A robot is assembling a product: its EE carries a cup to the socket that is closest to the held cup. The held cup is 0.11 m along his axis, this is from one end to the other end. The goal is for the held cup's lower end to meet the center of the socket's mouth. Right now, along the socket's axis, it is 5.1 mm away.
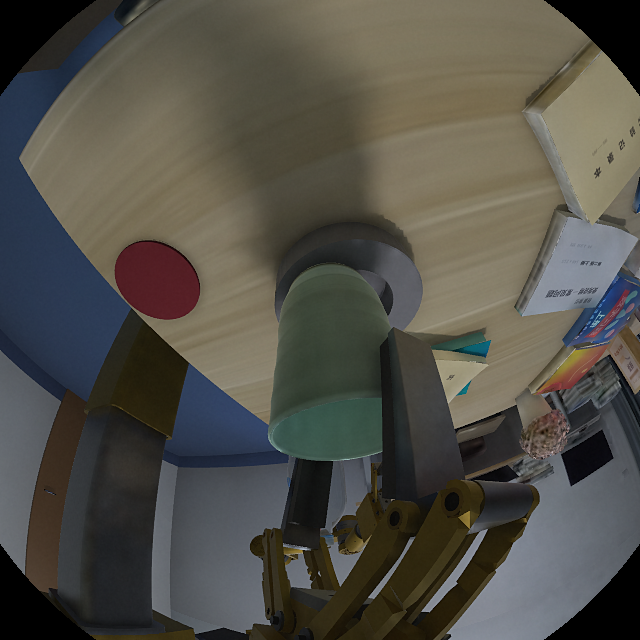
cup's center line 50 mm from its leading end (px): (335, 346)

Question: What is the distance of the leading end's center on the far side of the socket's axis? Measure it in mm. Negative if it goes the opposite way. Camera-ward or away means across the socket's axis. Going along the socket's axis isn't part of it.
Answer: -20.5
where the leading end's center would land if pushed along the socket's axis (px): (327, 292)
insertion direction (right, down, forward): [-0.07, -0.70, 0.71]
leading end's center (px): (328, 296)
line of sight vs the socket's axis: 43 degrees
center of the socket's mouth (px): (351, 307)
